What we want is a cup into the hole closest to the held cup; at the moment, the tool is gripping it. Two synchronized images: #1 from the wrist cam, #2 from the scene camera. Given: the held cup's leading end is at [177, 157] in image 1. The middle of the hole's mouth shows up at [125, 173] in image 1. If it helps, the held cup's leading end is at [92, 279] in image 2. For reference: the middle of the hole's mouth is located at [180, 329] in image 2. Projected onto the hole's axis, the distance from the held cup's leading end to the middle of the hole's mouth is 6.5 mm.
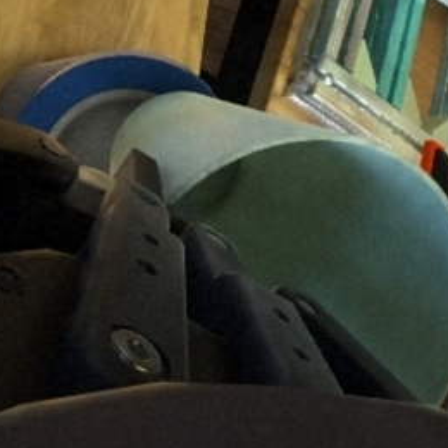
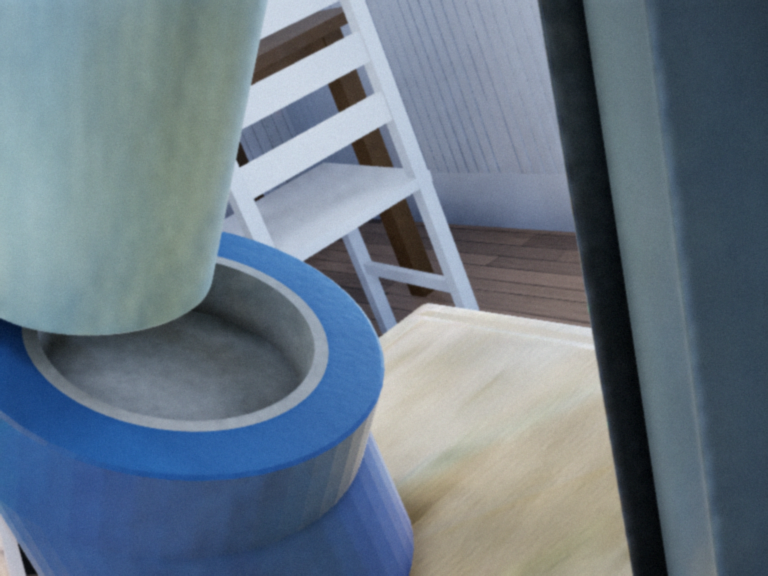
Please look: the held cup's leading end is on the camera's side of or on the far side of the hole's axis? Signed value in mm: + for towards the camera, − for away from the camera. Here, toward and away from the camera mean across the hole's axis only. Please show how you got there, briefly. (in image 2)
Image 2: leading end at [92, 279], hole at [180, 329]
Image 1: leading end at [177, 157], hole at [125, 173]
Let g be the gap along the axis, d the offset away from image 2's camera, and s the offset to the right in image 2
s ≈ -21.6 mm
In image 2 it looks 9.1 mm out along the axis: 0.81 g + 0.59 d + 0.03 s = 9.1
In image 1 it looks 21.2 mm across the axis (right is positive): 0.67 d - 0.74 s = 21.2
Solving: g = 6.4 mm, d = 7.8 mm
Final answer: -7.8
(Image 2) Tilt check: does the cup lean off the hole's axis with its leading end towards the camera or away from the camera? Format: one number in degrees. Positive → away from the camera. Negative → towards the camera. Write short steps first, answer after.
If it were straight, the cup would be seen about 56° from end-on
It's seen about 63° from end-on
Its rear end leans 63 - 56 = 7° away from the camera, so its leading end points towards the camera
Final answer: -7
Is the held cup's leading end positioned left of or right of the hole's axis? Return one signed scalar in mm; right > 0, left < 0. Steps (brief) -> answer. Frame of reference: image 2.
Leading end at [92, 279], hole at [180, 329]
Gap along the axis ≈ 6.5 mm
Pushed straight in, it lands at [90, 301]
Its miss has a component of 92.5 px left
Scale that way ≈ 4.29 px/mm
Offset = 92.5 / 4.29 = 21.6 mm
Final answer: -21.6
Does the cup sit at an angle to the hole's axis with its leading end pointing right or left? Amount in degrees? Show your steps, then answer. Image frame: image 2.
Leading end at [92, 279]
50 mm back along its center line: [91, 72]
If it were straight, that would be at [109, 84]
The difference has a component of 20.8 px left
At about 4.86 px/mm, that's 20.8 / 4.86 = 4.3 mm
Its rear end leans asin(4.3 / 50) = 5° that way, so its leading end points right
Final answer: Right, 5 degrees
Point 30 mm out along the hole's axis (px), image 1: [125, 197]
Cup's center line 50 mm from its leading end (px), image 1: [209, 200]
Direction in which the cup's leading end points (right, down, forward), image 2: [-0.12, 0.89, 0.45]
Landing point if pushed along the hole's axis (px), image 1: [176, 153]
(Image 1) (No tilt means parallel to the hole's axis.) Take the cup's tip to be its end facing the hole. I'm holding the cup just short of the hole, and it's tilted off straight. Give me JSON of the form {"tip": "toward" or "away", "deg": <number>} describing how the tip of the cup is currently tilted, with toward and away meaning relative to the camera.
{"tip": "toward", "deg": 3}
